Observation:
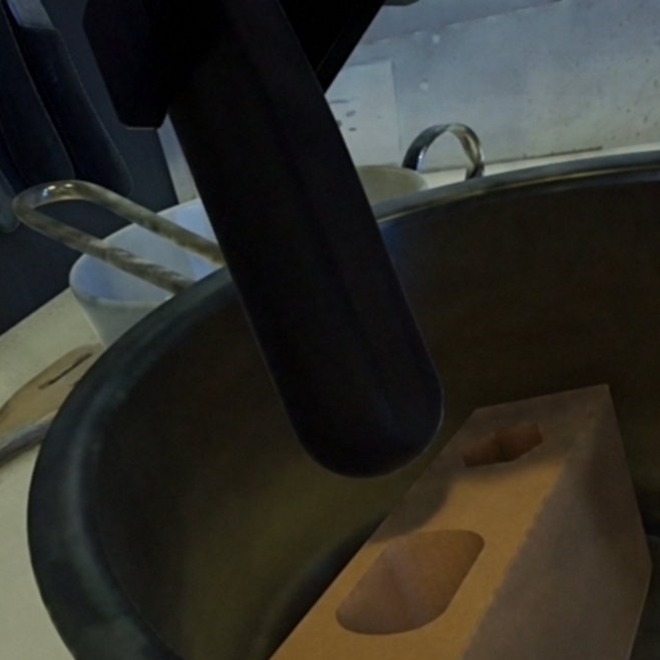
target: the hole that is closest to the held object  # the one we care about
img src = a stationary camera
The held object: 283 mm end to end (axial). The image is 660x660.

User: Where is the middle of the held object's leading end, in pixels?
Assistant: (395, 472)
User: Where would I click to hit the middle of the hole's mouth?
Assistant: (410, 577)
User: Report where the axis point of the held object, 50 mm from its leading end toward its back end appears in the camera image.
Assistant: (284, 211)
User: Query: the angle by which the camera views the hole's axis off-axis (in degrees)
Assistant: 60 deg
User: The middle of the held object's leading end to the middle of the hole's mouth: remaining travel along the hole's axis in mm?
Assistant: 16 mm
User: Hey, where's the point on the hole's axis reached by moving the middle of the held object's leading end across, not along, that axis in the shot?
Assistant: (378, 499)
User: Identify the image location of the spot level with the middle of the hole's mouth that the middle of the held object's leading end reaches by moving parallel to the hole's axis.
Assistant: (424, 547)
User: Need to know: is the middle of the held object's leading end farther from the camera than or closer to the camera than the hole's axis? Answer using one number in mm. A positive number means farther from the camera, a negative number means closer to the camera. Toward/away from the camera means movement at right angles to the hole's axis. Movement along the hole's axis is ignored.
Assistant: +9
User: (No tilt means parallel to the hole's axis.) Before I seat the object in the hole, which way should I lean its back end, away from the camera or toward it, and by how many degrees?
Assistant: Toward the camera, by 21 degrees.
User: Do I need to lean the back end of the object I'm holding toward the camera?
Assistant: Yes.
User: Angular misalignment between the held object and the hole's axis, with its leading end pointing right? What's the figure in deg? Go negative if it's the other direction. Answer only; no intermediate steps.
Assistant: +1
